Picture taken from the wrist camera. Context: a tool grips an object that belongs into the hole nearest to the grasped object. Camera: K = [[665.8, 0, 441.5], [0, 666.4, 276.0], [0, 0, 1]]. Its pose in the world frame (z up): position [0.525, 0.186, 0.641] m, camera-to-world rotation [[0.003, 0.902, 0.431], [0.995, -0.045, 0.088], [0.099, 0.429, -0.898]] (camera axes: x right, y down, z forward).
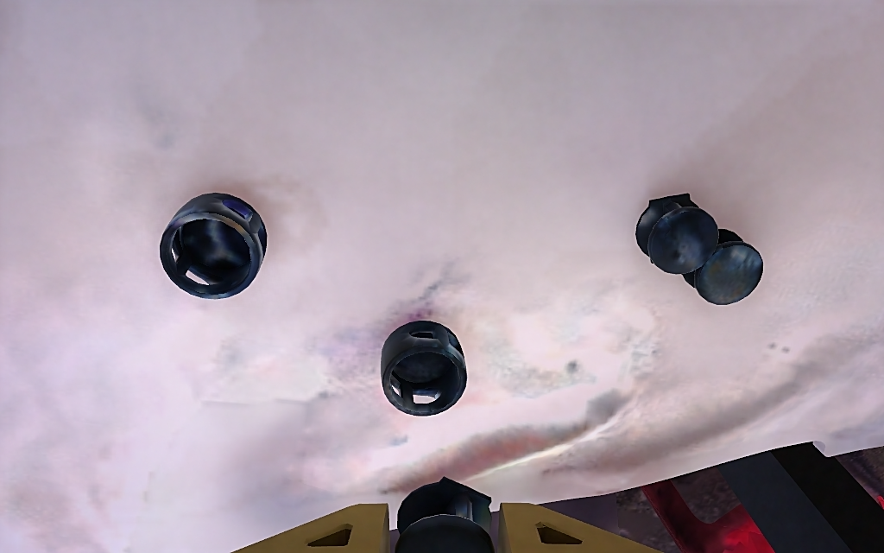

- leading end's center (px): x=444, y=517
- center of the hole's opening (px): x=425, y=382
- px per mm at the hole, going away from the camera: 4.4
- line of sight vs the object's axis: 44 deg
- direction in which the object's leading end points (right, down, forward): [0.00, -0.41, 0.91]
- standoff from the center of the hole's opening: 35 mm
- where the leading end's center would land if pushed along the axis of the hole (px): x=425, y=375
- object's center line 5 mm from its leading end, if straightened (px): x=448, y=546

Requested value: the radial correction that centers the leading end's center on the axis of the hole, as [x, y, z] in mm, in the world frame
[1.7, 0.0, 0.0]

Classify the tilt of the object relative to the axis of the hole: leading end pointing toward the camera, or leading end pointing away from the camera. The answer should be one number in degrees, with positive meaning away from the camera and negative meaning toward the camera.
2

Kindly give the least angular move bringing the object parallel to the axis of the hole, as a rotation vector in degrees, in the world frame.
[-5, 2, 0]

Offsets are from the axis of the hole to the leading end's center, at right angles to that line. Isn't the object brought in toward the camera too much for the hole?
Yes

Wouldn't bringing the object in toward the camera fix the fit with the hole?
No

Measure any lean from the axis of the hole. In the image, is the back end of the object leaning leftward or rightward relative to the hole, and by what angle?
Leftward, 5°
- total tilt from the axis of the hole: 6 deg
